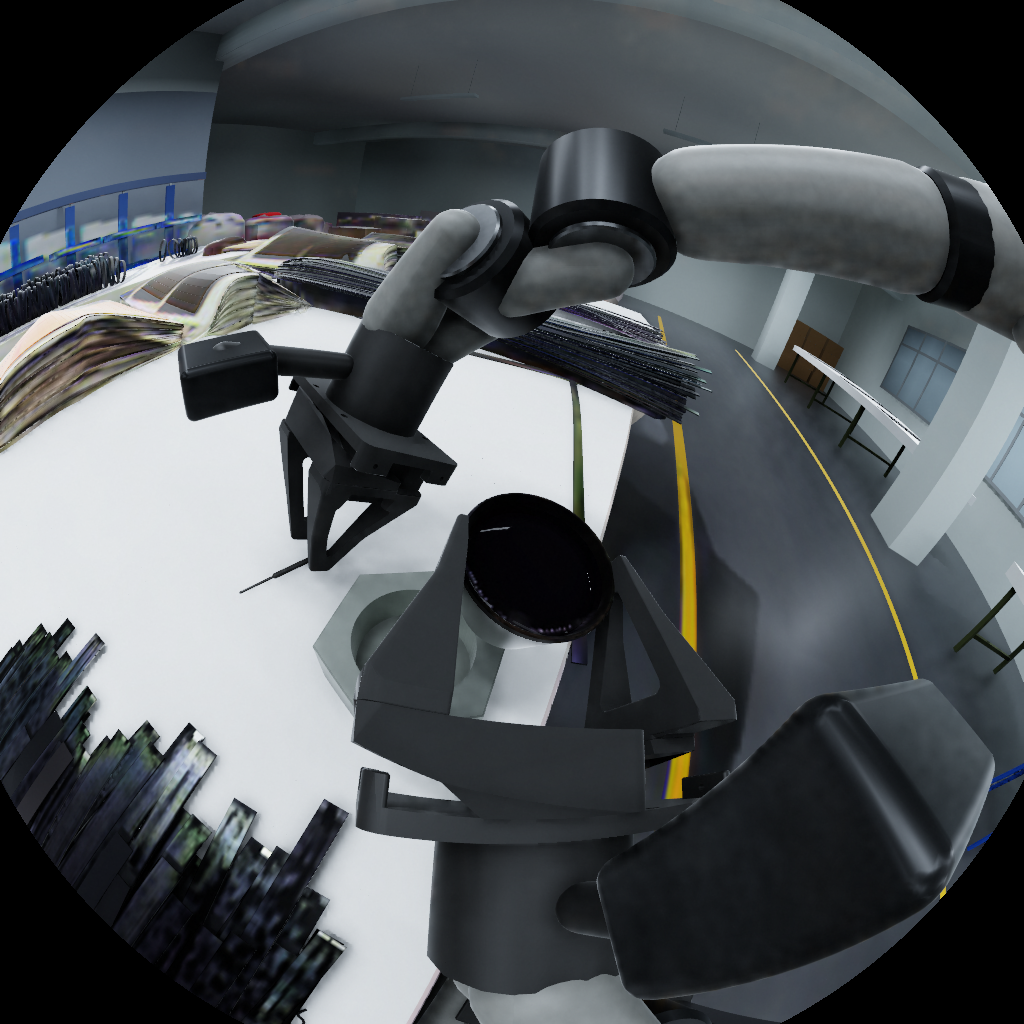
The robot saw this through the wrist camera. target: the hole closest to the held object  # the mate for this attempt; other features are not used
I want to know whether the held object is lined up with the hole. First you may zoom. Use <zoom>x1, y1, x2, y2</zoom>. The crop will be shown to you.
<zoom>220, 390, 650, 820</zoom>
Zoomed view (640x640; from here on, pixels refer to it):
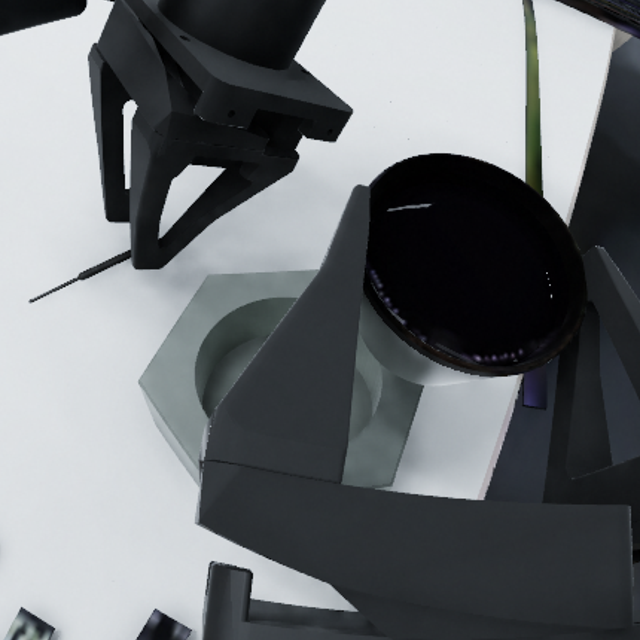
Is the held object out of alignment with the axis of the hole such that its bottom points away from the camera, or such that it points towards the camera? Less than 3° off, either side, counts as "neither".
Away
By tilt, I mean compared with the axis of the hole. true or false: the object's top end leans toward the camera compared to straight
true
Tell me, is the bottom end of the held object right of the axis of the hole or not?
Yes
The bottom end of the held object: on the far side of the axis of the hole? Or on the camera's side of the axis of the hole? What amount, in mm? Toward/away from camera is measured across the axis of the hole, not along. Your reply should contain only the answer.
Far side, 13 mm
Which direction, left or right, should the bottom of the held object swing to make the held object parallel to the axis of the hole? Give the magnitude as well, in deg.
Right, 10°
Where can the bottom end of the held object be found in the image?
(424, 319)
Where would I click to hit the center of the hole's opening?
(288, 372)
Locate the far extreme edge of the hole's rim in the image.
(308, 299)
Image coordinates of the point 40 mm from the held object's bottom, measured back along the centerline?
(478, 252)
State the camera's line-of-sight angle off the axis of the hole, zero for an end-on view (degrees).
30°
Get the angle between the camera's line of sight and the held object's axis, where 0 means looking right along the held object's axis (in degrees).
33°
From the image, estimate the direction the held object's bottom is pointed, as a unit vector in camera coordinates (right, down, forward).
[-0.36, 0.61, 0.71]
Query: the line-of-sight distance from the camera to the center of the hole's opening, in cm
19.9 cm
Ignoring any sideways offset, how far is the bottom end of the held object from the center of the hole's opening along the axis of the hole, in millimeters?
27 mm
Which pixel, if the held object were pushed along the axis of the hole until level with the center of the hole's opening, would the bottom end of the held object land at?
(408, 364)
